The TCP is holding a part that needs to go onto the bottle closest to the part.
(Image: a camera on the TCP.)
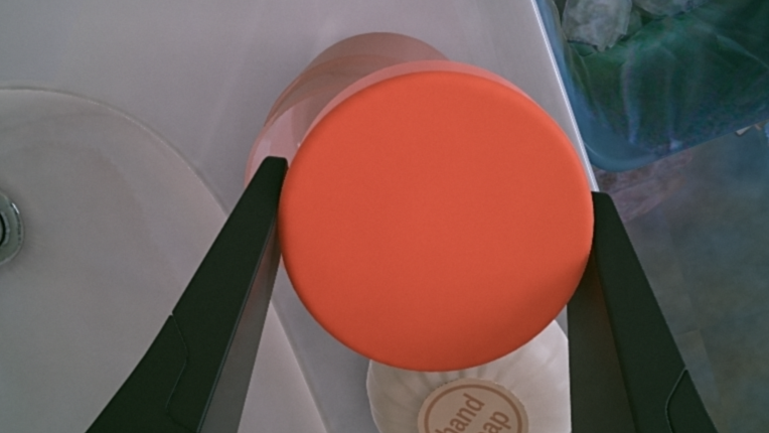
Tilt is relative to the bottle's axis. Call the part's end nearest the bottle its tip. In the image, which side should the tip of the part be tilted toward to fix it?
Right
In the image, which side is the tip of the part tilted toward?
Left
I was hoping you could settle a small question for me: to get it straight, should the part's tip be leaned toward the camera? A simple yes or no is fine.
Yes
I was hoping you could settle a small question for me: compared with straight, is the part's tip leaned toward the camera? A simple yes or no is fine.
No
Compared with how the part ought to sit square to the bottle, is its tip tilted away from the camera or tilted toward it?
Away from the camera
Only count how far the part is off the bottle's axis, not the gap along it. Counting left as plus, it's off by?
-14.6 mm
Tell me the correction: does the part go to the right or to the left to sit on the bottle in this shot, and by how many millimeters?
To the left, 14.6 millimeters
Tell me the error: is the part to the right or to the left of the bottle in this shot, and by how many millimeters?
To the right, 14.6 millimeters
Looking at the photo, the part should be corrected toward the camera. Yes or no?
No
